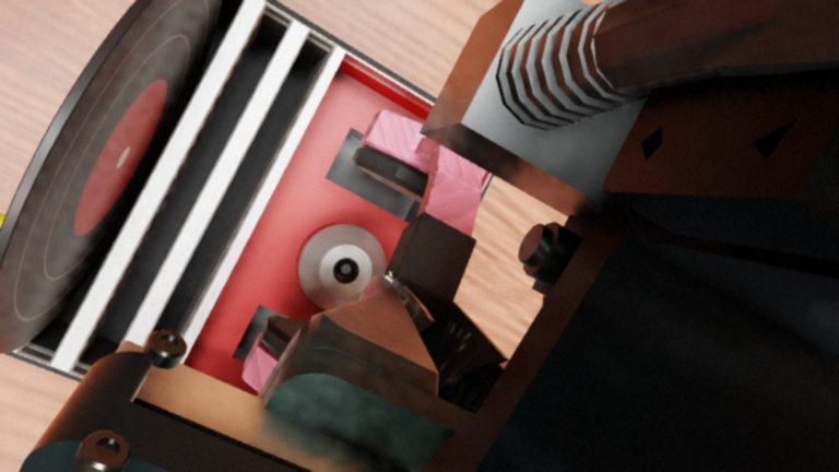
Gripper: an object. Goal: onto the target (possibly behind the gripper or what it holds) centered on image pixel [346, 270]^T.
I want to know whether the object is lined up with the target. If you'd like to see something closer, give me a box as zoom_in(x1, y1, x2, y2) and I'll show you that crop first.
zoom_in(190, 82, 580, 472)
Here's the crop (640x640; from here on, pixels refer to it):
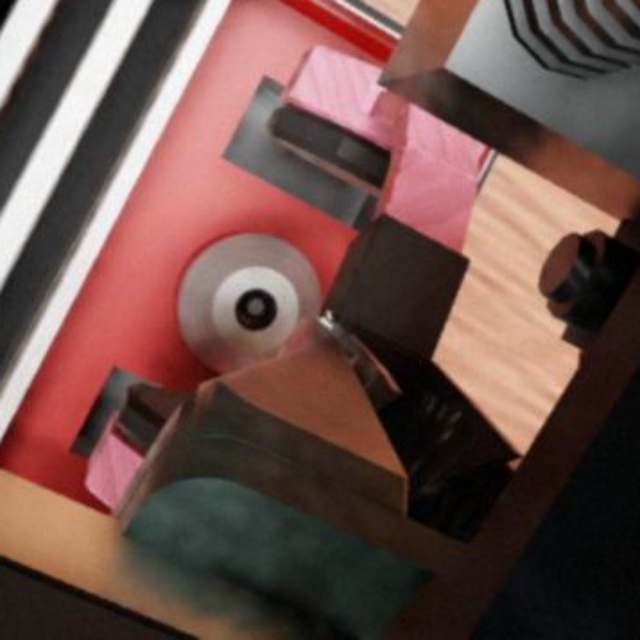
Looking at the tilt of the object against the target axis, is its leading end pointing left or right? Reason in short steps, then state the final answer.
Leading end at (274, 290)
30 mm back along its center line: (289, 309)
If it were straight, that would be at (303, 307)
The difference has a component of 13.4 px left
At about 4.43 px/mm, that's 13.4 / 4.43 = 3.0 mm
Its rear end leans asin(3.0 / 30) = 6° that way, so its leading end points right
Answer: right
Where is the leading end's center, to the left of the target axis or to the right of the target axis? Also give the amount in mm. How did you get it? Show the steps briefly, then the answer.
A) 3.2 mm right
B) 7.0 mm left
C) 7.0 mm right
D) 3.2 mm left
Leading end at (274, 290), target at (256, 309)
Gap along the axis ≈ 8.1 mm
Pushed straight on, it lands at (268, 286)
Its miss has a component of 12.3 px right
Scale that way ≈ 3.88 px/mm
Offset = 12.3 / 3.88 = 3.2 mm
Answer: A
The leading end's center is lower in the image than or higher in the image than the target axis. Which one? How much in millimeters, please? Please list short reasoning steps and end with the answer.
Leading end at (274, 290), target at (256, 309)
Gap along the axis ≈ 8.1 mm
Pushed straight on, it lands at (268, 286)
Its miss has a component of 23.0 px toward the top of the picture
Scale that way ≈ 3.9 px/mm
Offset = 23.0 / 3.9 = 5.9 mm
Answer: 5.9 mm higher
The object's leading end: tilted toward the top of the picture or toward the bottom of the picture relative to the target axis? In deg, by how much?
0°
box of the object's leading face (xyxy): [133, 76, 413, 500]
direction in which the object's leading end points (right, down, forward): [-0.20, -0.10, 0.97]
